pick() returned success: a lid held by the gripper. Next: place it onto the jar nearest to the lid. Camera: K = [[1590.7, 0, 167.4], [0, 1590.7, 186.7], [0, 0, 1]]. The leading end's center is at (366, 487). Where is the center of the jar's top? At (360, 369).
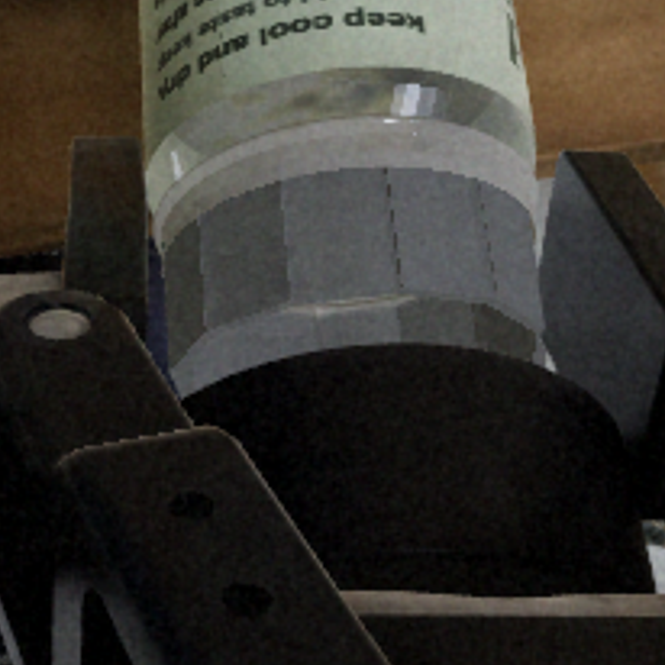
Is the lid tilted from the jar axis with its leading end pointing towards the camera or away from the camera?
away
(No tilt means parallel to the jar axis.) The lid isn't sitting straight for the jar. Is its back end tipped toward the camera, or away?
Toward
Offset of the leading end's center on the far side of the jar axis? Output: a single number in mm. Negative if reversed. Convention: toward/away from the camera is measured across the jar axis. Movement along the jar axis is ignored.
-20.3
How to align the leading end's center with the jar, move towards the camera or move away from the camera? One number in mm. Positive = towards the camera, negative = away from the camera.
-20.3
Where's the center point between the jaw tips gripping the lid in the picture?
(337, 219)
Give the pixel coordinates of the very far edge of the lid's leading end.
(379, 601)
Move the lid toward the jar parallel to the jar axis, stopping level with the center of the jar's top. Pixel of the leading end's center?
(345, 296)
